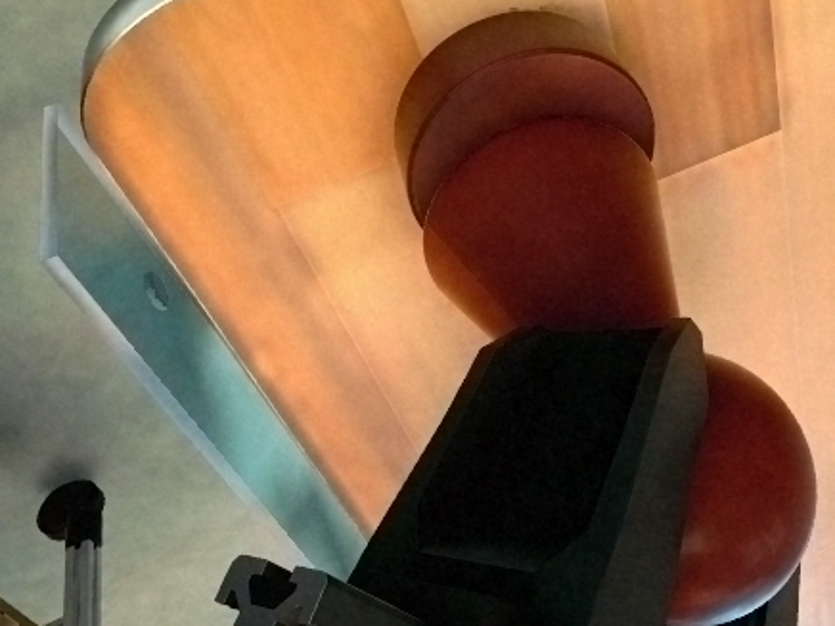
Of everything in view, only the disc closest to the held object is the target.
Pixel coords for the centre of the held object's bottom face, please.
(542, 221)
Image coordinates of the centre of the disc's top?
(538, 169)
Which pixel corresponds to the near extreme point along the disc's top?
(484, 69)
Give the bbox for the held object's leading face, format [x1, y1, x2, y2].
[420, 114, 654, 314]
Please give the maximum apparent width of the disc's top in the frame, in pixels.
262
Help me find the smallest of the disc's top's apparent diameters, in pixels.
206
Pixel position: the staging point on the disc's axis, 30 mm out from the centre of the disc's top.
(610, 293)
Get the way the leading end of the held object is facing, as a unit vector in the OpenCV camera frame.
[-0.37, -0.59, 0.72]
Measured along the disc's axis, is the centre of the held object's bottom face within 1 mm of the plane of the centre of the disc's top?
Yes
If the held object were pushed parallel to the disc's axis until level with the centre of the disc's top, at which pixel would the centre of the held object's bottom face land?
(541, 219)
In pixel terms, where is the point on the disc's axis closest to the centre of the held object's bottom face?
(539, 171)
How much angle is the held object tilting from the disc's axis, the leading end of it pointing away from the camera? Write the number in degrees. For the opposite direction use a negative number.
1
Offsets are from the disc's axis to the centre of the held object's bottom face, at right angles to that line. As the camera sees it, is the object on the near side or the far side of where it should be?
the far side
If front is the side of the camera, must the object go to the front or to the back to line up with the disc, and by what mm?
To the front, 9 mm.
